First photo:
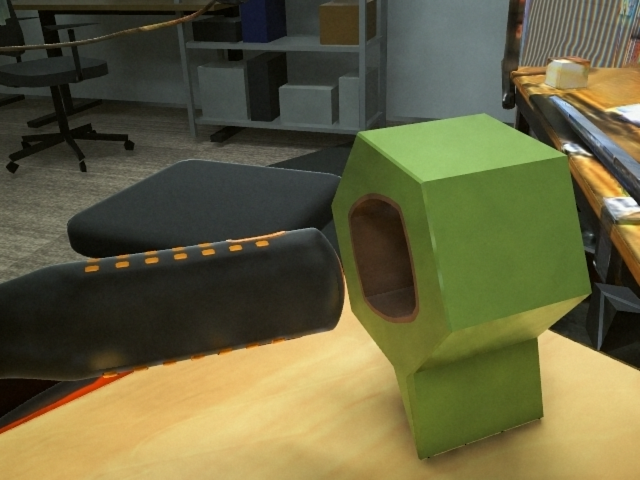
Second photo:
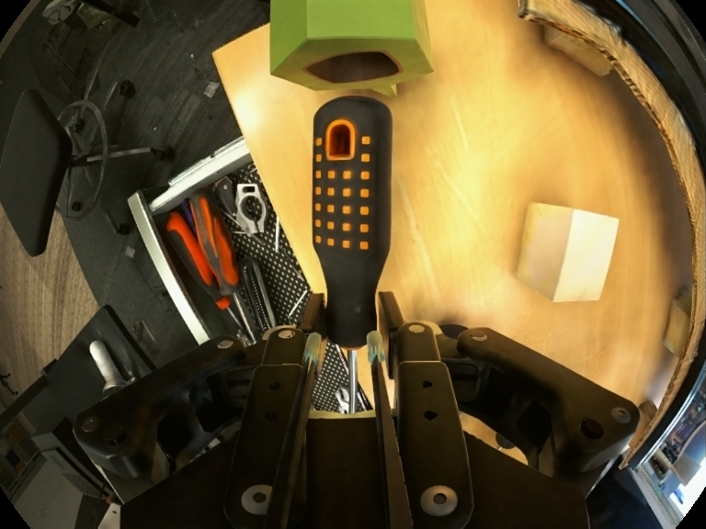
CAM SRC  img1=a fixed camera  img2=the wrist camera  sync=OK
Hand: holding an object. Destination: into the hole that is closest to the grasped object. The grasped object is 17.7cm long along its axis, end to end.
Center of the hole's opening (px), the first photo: [380, 258]
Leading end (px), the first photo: [340, 275]
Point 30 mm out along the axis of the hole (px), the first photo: [269, 282]
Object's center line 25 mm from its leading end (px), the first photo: [244, 292]
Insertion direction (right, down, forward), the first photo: [0.93, -0.19, 0.33]
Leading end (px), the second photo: [354, 96]
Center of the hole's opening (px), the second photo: [354, 69]
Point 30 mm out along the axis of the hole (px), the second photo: [358, 140]
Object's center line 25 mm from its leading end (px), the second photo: [354, 156]
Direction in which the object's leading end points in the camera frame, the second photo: [0.01, -0.96, -0.28]
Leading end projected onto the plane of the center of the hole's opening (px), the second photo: [353, 71]
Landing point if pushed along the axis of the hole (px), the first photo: [379, 266]

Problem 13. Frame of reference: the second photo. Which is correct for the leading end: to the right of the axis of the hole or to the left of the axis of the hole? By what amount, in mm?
0.4 mm left

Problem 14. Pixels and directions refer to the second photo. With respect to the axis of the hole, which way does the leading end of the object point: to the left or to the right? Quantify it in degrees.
4 degrees right

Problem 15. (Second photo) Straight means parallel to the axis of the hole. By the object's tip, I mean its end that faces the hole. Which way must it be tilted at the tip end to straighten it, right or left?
left

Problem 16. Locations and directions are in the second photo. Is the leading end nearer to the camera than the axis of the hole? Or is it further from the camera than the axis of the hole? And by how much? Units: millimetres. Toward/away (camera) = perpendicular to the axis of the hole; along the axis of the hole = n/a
2.7 mm further

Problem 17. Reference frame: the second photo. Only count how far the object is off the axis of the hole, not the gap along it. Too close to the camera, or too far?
Too far.

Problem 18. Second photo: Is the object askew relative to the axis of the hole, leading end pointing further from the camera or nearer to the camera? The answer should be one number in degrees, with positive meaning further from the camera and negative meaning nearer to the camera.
+1

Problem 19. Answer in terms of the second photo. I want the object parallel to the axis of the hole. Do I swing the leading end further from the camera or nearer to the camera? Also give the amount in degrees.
1 degree nearer
